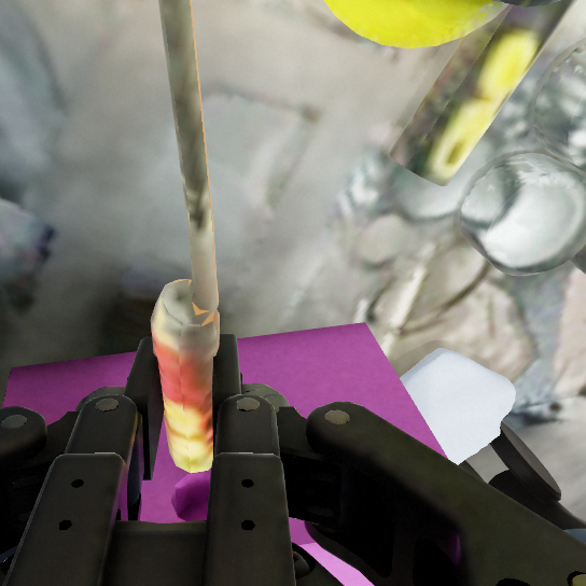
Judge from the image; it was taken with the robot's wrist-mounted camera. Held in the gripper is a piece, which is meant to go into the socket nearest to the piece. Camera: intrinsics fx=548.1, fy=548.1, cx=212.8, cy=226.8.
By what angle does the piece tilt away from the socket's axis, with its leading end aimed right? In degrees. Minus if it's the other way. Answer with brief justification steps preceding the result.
Leading end at (195, 447)
50 mm back along its center line: (186, 352)
If it were straight, that would be at (187, 333)
The difference has a component of 3.0 px left
At about 3.51 px/mm, that's 3.0 / 3.51 = 0.9 mm
Its back end leans asin(0.9 / 50) = 1° that way, so its leading end points right
So: 1
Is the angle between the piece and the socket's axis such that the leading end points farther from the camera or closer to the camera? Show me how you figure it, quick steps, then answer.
If it were straight, the piece would be seen about 38° from end-on
It's seen about 30° from end-on
Its back end leans 38 - 30 = 8° closer to the camera, so its leading end points farther from the camera
So: farther
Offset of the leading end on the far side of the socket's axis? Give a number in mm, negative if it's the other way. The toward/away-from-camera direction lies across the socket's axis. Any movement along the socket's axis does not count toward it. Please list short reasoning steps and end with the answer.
Leading end at (195, 447), socket at (198, 497)
Gap along the axis ≈ 23.8 mm
Pushed straight in, it lands at (199, 491)
Its miss has a component of 5.4 px farther from the camera
Scale that way ≈ 2.58 px/mm
Offset = 5.4 / 2.58 = 2.1 mm
So: 2.1
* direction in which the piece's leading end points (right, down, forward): [0.04, 0.78, 0.62]
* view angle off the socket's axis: 34°
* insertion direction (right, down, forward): [0.03, 0.87, 0.50]
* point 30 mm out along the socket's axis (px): (194, 440)
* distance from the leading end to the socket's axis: 2.1 mm
